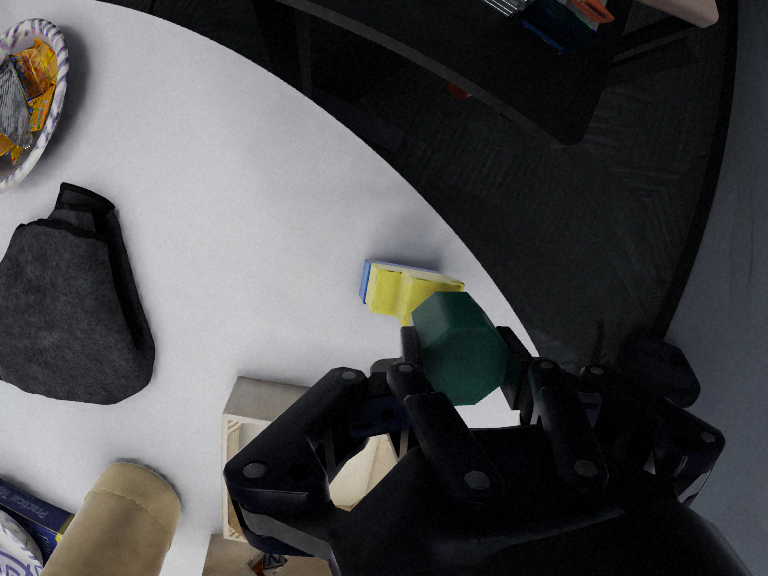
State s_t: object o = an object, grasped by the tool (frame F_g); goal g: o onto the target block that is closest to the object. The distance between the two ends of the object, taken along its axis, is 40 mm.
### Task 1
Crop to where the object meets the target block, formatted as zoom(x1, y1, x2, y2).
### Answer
zoom(380, 240, 560, 420)
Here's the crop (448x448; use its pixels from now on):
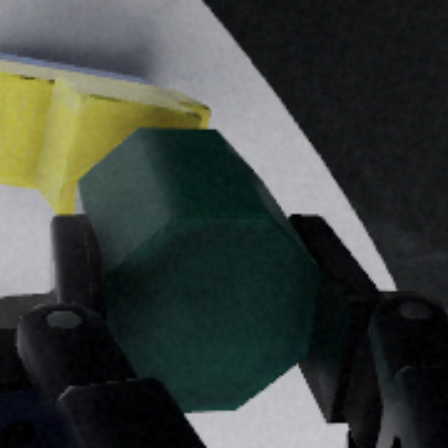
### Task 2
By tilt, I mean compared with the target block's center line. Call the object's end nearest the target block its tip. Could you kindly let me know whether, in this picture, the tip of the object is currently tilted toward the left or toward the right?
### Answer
The tip is tilted toward the right.
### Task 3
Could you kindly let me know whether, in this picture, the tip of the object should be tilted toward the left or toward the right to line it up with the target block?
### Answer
The tip should be tilted toward the left.
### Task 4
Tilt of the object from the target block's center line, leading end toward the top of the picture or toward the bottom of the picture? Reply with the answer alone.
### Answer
up
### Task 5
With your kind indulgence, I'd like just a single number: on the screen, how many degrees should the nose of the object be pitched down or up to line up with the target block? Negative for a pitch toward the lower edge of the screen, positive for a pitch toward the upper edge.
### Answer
-8°
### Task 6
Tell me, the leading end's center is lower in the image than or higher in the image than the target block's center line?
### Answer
lower
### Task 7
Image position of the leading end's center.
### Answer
x=167, y=215
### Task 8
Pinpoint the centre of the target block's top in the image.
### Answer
x=131, y=166
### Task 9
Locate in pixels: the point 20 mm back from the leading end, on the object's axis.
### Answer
x=185, y=263
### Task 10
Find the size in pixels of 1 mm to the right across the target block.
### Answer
4.1
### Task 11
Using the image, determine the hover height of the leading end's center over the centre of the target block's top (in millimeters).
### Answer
32.5
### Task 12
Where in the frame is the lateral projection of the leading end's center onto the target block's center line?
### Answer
x=179, y=207
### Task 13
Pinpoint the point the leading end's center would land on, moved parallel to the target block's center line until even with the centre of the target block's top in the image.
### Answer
x=120, y=173
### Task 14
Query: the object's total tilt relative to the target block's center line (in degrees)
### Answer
12
